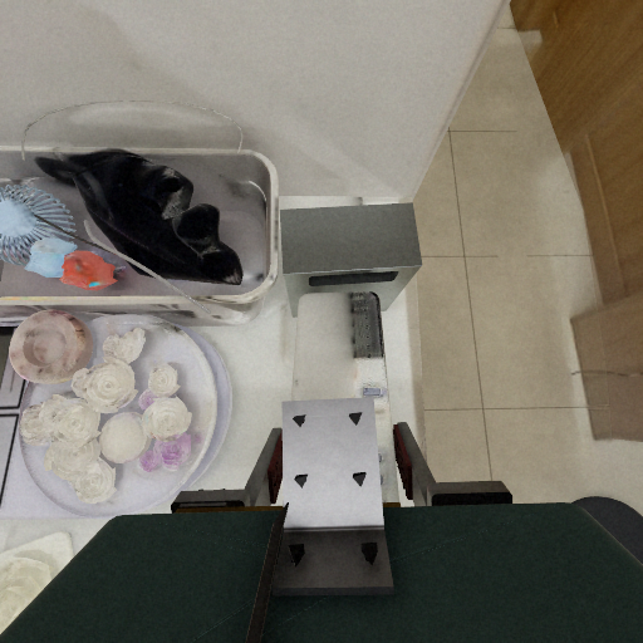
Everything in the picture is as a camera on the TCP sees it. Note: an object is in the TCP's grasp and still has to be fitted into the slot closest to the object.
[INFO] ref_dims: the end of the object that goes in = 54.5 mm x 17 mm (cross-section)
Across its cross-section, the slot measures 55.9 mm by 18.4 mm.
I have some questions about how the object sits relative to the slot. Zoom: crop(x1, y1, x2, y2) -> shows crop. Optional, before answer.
crop(210, 170, 440, 400)
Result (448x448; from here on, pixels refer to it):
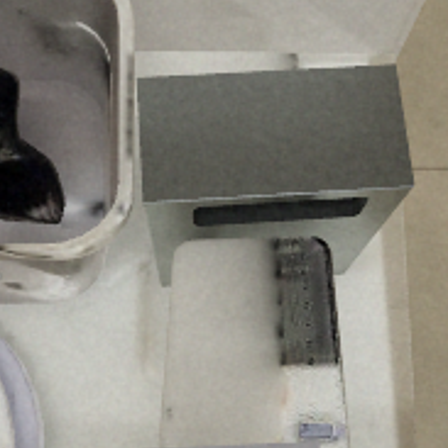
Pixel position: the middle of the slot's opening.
(279, 212)
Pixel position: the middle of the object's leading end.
(251, 248)
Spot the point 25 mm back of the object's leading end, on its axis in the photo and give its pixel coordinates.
(252, 309)
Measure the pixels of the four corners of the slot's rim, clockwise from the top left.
(192, 207), (371, 196), (357, 216), (193, 226)
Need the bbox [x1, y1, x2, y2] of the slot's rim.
[192, 196, 371, 226]
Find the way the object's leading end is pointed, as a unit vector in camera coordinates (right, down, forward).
[0.01, -0.85, 0.53]
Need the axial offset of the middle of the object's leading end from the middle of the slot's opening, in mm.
5
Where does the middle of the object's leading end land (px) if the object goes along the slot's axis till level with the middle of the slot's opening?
(250, 234)
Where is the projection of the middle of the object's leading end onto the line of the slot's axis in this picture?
(280, 227)
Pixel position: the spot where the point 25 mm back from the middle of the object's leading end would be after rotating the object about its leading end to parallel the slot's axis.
(258, 317)
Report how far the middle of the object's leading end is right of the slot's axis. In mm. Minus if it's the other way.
-10
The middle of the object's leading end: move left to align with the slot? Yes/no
No
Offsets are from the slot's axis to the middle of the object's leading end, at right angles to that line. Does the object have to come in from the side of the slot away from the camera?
Yes
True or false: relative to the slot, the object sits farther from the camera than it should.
True
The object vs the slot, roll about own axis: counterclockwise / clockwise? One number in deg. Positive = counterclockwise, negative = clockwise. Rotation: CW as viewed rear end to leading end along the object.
5.9
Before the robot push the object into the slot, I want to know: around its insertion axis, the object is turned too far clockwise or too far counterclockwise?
Too far counterclockwise
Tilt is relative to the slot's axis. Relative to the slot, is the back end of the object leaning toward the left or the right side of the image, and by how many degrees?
Toward the left side, 3.2 degrees
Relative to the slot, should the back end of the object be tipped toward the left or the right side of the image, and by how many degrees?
Toward the right side, 3.2 degrees
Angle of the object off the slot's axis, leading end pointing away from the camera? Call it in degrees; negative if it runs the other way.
18.9
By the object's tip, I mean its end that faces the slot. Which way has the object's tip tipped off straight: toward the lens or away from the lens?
Away from the lens, by 18.9°.
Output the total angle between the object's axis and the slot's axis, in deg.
19.1
